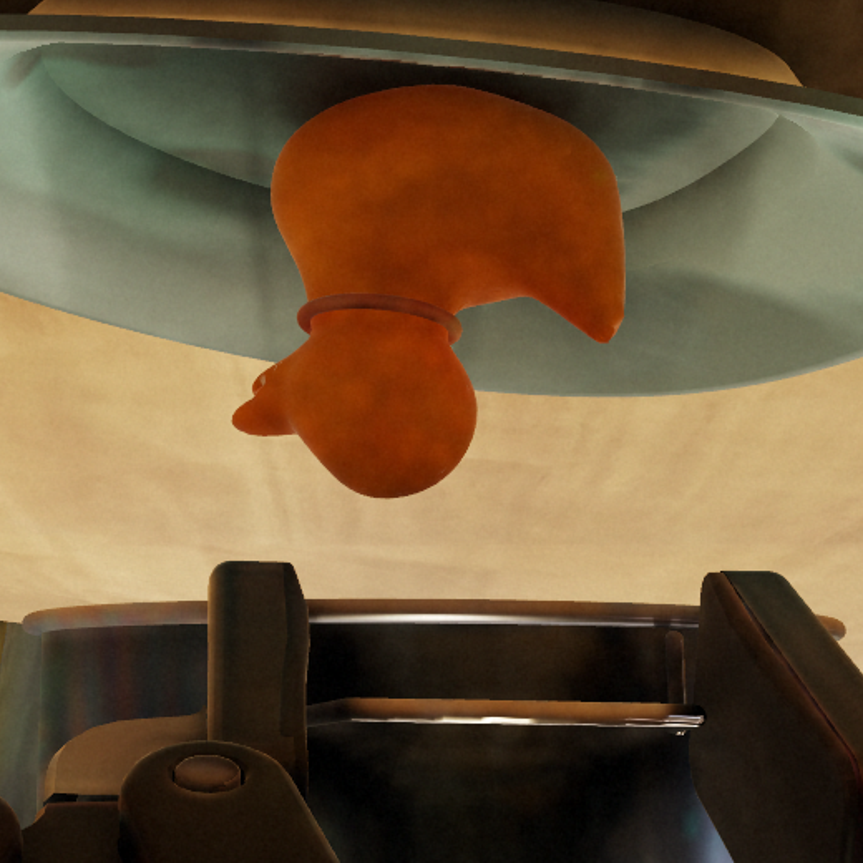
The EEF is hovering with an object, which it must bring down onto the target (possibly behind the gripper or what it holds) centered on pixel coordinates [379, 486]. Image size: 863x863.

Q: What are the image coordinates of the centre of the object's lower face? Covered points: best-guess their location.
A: (422, 619)

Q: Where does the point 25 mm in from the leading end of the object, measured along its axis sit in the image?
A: (427, 840)

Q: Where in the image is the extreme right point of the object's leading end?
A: (837, 622)

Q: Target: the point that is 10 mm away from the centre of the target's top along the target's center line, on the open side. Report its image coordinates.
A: (372, 564)

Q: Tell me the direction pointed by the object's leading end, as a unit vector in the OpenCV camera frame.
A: [0.01, -0.96, 0.28]

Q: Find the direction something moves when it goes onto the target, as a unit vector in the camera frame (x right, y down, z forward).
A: [0.13, -0.93, 0.36]

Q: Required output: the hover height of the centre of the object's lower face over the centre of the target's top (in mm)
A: 17.6 mm

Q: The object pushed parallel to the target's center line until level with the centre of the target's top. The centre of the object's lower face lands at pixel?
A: (435, 475)

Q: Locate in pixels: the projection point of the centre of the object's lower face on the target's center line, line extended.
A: (366, 624)

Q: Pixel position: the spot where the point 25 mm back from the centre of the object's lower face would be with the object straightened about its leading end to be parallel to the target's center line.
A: (403, 838)

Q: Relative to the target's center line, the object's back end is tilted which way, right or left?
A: Right

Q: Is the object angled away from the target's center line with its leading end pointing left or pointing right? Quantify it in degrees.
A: Left, 6 degrees

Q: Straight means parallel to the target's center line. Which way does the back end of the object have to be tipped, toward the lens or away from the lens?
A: Toward the lens

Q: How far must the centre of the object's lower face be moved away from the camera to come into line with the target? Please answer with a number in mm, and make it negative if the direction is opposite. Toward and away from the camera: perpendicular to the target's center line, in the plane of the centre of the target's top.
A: 9.7

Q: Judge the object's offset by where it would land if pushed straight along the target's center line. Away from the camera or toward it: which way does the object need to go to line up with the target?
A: away
